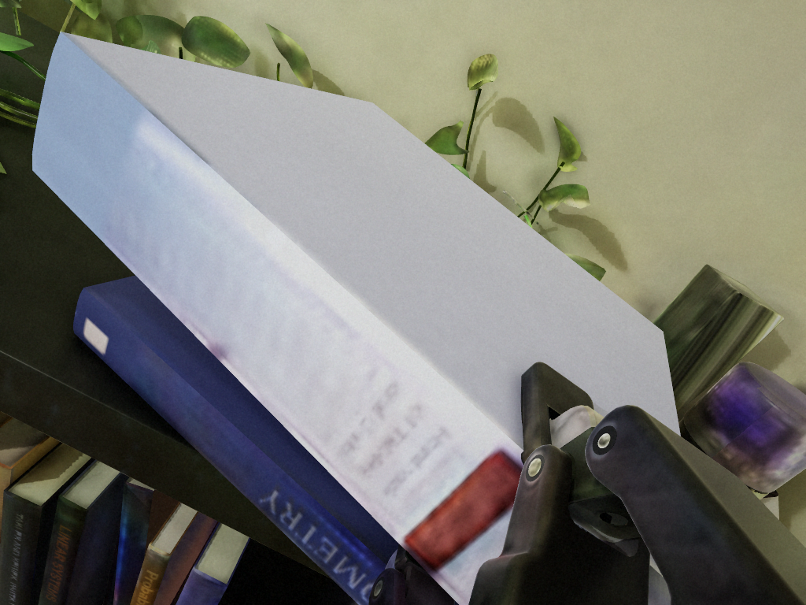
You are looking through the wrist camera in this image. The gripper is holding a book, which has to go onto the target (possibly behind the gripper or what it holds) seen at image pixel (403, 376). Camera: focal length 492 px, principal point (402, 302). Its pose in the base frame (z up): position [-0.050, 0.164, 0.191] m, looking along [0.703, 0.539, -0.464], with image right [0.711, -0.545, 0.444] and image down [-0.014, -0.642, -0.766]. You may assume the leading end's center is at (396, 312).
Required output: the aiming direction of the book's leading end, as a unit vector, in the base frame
[-0.05, 0.06, -1.00]
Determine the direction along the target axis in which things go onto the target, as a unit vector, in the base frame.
[0.00, 0.00, -1.00]
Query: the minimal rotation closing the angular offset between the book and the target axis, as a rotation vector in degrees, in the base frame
[-4, -3, 0]
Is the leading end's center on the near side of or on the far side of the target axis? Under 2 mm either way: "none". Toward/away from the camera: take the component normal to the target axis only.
Near side
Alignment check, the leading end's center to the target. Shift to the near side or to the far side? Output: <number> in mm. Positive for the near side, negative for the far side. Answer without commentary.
-24.7
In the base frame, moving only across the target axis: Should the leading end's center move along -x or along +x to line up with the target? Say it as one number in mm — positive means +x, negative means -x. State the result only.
+32.0
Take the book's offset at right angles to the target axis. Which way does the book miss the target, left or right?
left
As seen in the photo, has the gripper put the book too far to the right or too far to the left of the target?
It has put it too far to the left.
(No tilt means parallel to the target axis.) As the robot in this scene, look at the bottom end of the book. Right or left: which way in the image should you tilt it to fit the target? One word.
right
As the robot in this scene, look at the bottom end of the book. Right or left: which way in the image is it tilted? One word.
left
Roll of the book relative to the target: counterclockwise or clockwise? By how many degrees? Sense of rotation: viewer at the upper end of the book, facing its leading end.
Clockwise, 1 degree
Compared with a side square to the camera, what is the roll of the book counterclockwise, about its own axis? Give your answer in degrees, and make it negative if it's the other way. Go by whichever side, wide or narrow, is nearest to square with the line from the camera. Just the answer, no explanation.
-13
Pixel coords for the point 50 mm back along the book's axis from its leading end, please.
(455, 231)
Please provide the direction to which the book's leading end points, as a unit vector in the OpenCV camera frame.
[-0.52, 0.72, 0.46]
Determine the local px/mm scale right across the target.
1.8
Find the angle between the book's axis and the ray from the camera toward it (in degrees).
61 degrees
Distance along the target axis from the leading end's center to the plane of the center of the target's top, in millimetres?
46.8 mm
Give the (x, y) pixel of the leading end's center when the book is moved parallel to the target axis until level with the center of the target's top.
(358, 380)
